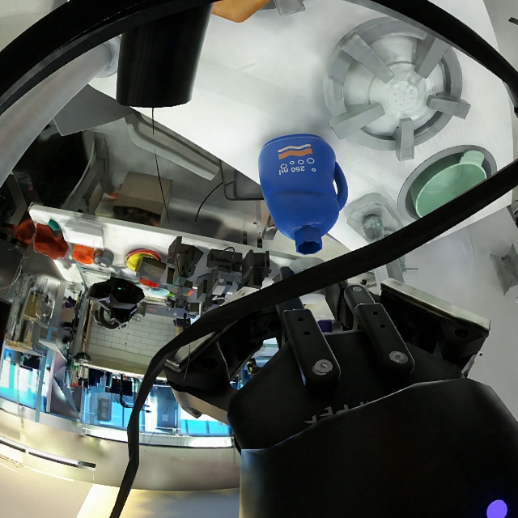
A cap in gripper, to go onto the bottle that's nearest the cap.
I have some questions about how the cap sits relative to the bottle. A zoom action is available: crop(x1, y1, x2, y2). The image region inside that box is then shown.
crop(250, 220, 350, 320)
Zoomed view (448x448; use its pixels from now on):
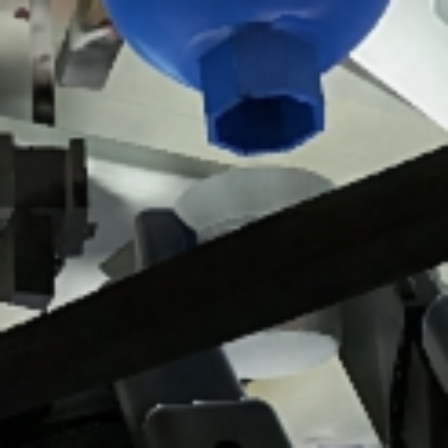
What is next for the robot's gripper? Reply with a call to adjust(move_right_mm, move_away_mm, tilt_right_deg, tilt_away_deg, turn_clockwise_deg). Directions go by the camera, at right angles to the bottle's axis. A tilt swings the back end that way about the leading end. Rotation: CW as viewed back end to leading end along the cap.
adjust(3.0, 4.3, 0, 0, 0)
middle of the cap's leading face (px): (257, 205)
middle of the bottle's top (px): (266, 124)
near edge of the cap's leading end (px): (250, 163)
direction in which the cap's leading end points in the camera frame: [-0.02, -0.87, 0.49]
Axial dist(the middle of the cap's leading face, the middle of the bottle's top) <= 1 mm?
no
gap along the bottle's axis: 16.1 mm
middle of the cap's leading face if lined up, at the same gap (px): (278, 216)
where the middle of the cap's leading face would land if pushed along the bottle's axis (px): (245, 112)
